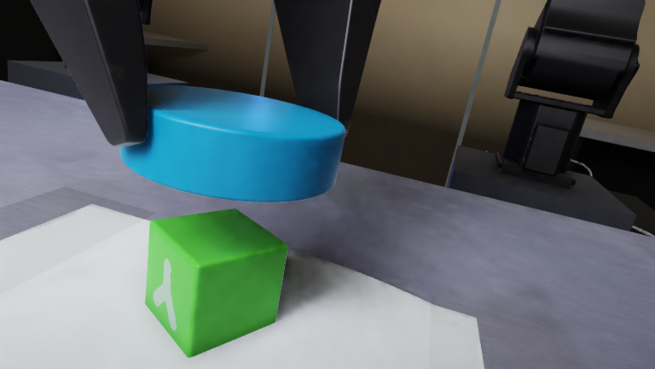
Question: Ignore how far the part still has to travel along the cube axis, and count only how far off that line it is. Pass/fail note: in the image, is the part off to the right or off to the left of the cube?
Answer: Off to the right
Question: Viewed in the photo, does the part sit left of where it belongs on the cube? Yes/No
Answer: No
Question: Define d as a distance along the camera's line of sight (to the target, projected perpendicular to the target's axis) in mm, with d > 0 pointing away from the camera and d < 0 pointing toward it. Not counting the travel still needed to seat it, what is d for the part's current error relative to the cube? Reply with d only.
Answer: -2
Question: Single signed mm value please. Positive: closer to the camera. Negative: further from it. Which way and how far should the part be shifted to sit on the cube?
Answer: -2
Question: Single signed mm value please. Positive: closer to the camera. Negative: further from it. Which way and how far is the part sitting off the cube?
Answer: 2
